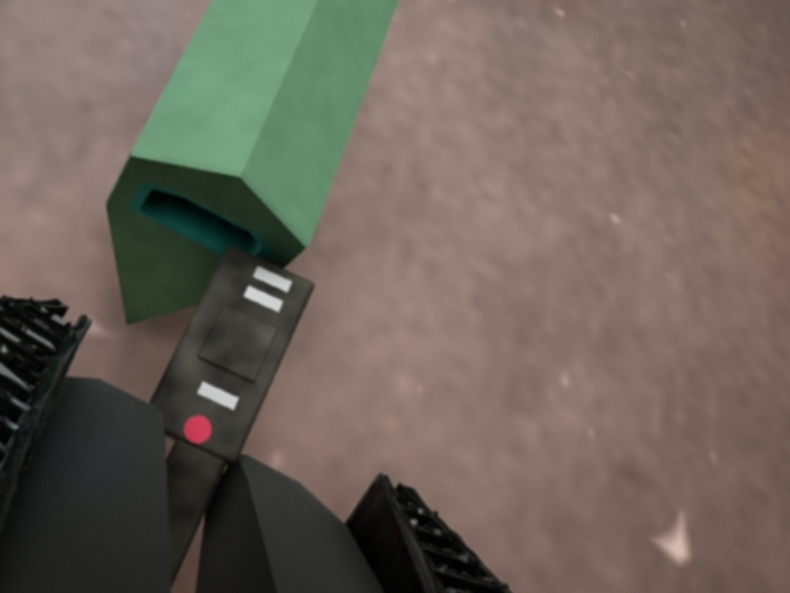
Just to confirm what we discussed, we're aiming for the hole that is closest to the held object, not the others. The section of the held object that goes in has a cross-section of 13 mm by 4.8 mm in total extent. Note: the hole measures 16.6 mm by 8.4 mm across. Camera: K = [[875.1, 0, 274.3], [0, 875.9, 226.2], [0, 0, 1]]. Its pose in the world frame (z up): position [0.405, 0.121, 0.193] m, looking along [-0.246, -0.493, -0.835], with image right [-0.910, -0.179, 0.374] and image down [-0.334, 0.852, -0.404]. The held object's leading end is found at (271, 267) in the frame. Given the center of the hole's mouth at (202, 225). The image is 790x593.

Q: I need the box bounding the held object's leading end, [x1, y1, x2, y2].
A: [227, 243, 315, 290]
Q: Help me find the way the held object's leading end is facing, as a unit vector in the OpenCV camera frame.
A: [0.40, -0.83, 0.38]
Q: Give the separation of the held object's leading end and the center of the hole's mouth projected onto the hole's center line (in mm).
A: 0.7
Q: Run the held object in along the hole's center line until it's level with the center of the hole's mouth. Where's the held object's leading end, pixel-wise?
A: (272, 262)
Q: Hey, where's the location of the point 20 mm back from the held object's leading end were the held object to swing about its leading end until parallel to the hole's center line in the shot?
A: (220, 399)
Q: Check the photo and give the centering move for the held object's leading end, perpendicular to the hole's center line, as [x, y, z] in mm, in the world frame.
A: [10.7, -1.6, 0.2]
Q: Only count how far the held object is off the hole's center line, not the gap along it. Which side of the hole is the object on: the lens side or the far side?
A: the far side
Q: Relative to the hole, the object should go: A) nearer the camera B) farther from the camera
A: A
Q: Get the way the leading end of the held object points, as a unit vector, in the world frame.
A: [-0.18, -0.97, 0.17]
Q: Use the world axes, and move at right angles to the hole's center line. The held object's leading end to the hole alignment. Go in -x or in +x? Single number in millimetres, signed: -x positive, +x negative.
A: -10.7
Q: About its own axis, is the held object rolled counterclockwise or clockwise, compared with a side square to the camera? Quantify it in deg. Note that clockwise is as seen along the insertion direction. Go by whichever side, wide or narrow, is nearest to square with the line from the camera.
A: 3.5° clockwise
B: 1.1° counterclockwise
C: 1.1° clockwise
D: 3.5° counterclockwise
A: D
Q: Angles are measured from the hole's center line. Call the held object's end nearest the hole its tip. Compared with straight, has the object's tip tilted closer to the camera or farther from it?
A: Closer to the camera.
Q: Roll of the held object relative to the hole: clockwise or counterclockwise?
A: counterclockwise
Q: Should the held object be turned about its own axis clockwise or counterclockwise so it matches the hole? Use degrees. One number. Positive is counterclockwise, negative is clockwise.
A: -14.3
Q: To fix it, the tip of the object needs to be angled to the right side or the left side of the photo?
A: It needs to be angled to the left side.
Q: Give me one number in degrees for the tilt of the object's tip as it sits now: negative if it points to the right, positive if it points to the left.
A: -3.5°
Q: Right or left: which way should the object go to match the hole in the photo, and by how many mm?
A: Left, 10.7 mm
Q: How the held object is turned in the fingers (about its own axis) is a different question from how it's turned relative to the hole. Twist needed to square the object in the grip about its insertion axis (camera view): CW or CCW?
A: CW
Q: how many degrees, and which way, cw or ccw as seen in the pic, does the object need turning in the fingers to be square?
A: 15.3° cw
